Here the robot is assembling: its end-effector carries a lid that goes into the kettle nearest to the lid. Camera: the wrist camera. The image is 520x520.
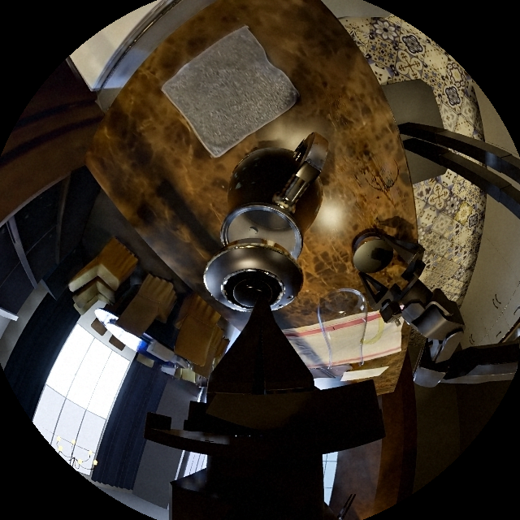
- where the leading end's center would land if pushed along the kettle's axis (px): (263, 236)
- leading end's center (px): (254, 271)
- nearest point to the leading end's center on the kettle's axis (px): (250, 278)
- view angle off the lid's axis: 45°
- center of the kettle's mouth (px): (260, 242)
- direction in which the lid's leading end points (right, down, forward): [0.02, -0.66, 0.75]
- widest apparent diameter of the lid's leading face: 83 px
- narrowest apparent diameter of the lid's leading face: 59 px
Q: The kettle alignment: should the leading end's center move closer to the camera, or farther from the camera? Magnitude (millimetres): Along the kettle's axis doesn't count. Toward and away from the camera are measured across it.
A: farther, 10 mm
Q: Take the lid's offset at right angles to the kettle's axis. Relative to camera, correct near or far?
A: Far
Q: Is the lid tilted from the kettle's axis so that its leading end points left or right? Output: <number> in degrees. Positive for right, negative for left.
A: -9
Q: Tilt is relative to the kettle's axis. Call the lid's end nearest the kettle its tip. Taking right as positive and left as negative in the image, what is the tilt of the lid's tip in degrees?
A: -9°
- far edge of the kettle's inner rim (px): (252, 269)
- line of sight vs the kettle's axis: 38°
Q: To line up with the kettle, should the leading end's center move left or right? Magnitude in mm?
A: left, 2 mm
